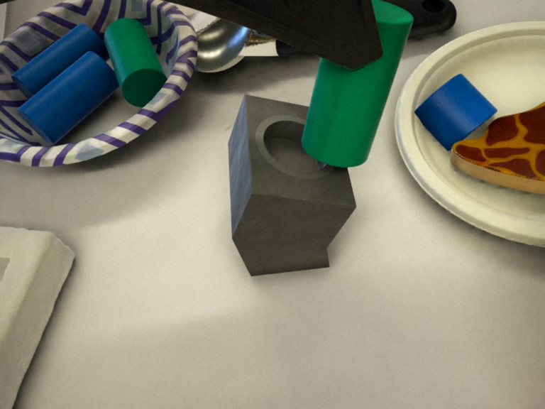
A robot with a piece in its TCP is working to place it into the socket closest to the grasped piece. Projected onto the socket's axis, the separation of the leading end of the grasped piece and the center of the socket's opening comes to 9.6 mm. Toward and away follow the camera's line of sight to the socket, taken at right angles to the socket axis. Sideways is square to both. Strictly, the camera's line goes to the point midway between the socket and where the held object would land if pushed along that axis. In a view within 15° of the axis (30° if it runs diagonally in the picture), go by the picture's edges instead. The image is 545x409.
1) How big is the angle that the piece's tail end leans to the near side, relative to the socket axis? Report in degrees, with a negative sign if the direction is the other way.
-10
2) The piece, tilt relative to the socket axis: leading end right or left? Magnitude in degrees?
12° right
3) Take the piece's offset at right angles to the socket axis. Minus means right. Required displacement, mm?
15.2 mm
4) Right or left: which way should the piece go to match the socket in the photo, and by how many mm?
Left, 15.2 mm
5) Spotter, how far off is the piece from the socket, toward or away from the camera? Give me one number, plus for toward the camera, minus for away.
+1.4 mm
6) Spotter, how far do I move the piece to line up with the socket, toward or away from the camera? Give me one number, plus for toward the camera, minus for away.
-1.4 mm
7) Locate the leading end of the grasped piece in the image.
[334, 148]
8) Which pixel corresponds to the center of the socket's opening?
[296, 145]
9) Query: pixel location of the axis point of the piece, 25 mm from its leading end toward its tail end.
[349, 95]
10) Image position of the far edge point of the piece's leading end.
[342, 134]
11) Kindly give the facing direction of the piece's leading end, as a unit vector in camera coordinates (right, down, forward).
[-0.16, 0.78, 0.60]
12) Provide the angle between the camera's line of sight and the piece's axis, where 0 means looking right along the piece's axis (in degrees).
61
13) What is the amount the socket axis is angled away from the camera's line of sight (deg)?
49
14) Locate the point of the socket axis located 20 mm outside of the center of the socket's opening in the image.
[313, 112]
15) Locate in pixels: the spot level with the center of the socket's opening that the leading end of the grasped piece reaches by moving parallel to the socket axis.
[326, 163]
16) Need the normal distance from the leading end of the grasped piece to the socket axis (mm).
15.3
